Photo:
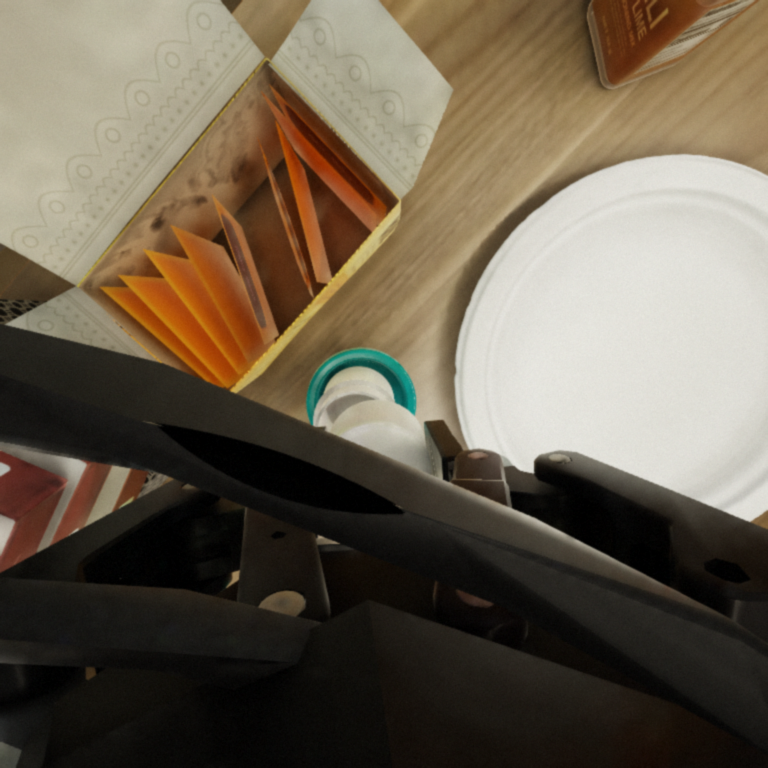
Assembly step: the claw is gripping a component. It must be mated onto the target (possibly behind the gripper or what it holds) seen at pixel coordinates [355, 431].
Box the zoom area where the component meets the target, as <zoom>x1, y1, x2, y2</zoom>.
<zoom>260, 340, 450, 530</zoom>
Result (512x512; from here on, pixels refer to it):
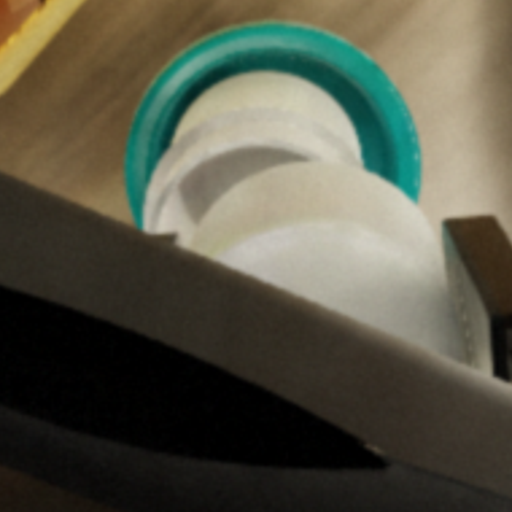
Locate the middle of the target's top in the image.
(258, 247)
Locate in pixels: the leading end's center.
(313, 281)
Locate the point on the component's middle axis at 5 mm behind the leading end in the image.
(314, 300)
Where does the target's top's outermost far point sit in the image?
(252, 353)
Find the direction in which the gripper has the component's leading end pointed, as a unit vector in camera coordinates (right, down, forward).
[-0.04, -0.32, 0.95]
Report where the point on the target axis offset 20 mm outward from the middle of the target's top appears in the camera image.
(251, 299)
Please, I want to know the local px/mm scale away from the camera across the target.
7.2
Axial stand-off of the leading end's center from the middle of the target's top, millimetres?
9.4 mm
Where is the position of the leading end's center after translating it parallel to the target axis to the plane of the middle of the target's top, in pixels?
(313, 258)
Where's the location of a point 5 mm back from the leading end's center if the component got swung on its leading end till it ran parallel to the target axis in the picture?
(313, 295)
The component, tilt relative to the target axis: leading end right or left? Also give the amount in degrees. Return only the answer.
Left, 1 degree
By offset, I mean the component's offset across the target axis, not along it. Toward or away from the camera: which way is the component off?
Away from the camera
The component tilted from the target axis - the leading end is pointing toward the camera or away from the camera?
Toward
